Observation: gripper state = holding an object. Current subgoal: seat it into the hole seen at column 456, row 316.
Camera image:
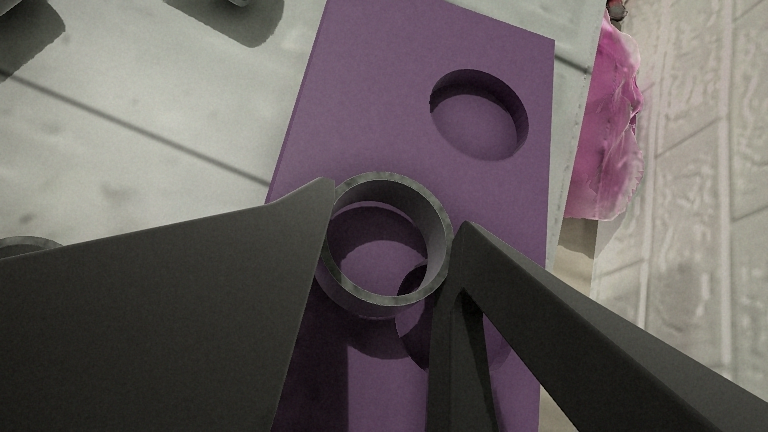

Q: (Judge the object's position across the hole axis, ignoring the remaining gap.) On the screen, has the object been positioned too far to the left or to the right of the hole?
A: It has been positioned too far to the left.
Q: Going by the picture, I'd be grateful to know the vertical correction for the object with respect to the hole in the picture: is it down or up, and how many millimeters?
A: Down, 11.8 mm
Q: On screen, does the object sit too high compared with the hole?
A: Yes
